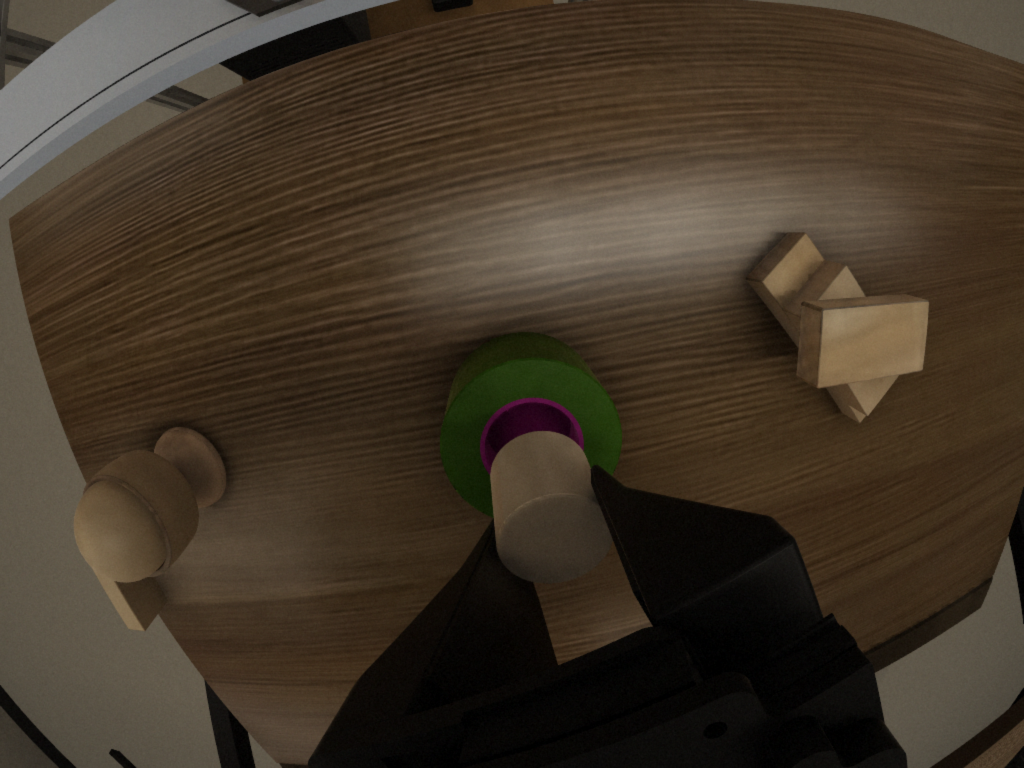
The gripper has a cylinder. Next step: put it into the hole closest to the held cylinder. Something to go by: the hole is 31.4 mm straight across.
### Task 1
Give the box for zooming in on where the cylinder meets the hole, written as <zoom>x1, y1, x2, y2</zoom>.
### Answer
<zoom>390, 330, 640, 580</zoom>
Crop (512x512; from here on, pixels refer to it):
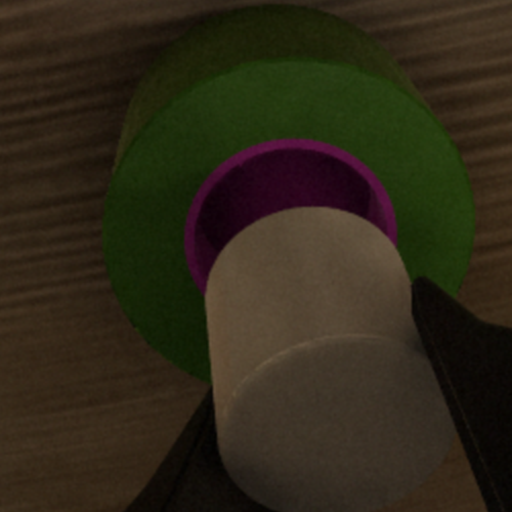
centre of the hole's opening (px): (291, 241)
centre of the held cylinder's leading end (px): (306, 294)
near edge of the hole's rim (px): (273, 150)
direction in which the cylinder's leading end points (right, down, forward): [-0.08, -0.40, 0.91]
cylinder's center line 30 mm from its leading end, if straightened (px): (330, 413)
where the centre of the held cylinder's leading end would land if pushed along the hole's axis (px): (296, 244)
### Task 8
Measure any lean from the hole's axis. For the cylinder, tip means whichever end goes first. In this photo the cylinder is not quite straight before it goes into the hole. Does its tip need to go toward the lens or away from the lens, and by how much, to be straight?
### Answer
Away from the lens, 6.6°
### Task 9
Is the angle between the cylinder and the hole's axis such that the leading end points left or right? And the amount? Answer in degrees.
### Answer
left, 0.9°
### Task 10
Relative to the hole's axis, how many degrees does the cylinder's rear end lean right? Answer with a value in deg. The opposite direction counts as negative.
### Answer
0.9
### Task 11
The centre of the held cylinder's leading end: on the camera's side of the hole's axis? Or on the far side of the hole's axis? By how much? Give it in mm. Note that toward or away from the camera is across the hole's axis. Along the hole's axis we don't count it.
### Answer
far side, 0.6 mm
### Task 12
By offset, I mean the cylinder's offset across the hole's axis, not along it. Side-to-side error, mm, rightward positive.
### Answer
0.6 mm
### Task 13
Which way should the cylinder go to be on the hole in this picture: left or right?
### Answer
left
